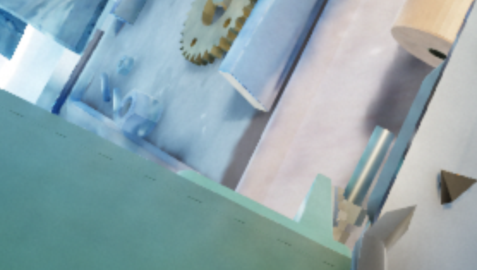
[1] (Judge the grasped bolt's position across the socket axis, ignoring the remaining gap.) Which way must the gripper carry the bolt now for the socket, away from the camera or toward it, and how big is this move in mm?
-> Away from the camera, 5.3 mm.

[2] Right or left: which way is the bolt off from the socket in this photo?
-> It's off to the left.
